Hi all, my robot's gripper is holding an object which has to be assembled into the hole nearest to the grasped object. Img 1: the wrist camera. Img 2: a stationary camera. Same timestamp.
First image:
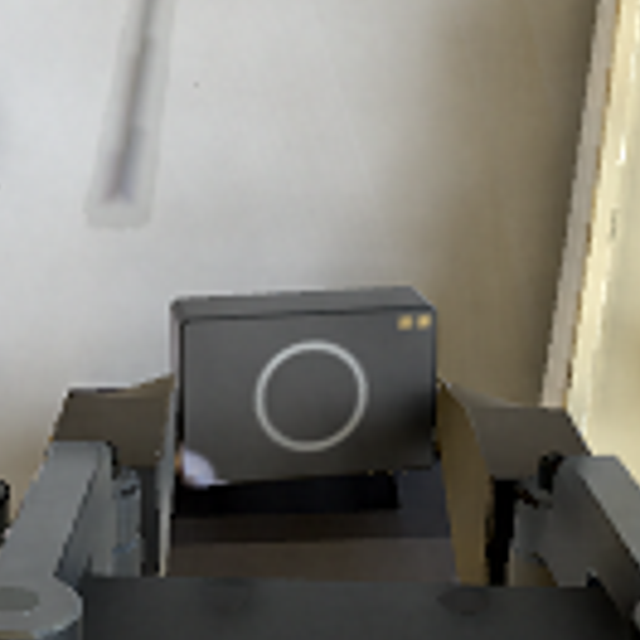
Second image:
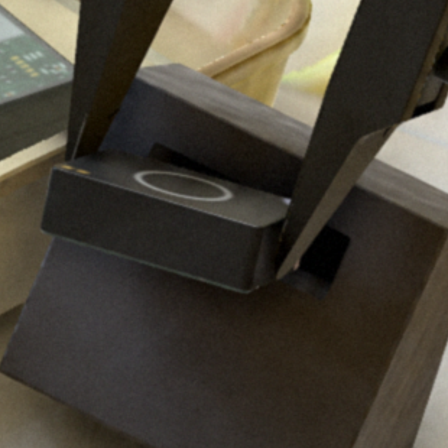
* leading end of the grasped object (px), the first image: [302, 465]
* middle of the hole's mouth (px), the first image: [268, 495]
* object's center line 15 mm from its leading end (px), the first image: [302, 363]
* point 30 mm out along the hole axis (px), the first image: [262, 296]
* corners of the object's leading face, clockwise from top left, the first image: [170, 460], [414, 443], [436, 470], [181, 489]
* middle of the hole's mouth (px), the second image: [238, 221]
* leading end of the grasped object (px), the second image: [204, 207]
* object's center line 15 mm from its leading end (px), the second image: [169, 221]
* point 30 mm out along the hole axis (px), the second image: [179, 239]
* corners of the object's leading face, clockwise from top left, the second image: [110, 146], [314, 205], [300, 269], [97, 210]
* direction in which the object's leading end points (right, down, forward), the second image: [0.28, -0.17, 0.94]
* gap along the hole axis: 4.8 mm
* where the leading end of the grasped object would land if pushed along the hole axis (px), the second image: [213, 205]
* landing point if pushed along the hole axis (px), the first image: [303, 496]
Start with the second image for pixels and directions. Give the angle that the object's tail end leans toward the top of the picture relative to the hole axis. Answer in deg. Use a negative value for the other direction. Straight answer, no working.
-2.3
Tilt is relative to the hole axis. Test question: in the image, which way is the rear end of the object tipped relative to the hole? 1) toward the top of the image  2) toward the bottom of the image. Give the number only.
2
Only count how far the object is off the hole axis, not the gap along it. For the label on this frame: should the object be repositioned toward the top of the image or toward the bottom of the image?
Bottom
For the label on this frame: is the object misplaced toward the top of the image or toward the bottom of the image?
Top
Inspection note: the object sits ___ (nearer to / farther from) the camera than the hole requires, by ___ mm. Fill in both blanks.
Farther from, 3.3 mm
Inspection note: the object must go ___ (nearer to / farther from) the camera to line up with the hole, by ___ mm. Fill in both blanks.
Nearer to, 3.3 mm
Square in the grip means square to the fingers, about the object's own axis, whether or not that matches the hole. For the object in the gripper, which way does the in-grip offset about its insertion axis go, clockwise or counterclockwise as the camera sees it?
counterclockwise
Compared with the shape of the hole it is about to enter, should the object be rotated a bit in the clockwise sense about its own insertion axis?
Yes
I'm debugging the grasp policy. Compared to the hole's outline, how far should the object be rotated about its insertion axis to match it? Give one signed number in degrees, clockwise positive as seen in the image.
10.4°
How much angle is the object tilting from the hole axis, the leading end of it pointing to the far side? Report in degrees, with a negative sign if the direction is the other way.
-4.1
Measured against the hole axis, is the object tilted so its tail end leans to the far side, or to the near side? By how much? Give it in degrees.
far side, 4.1°
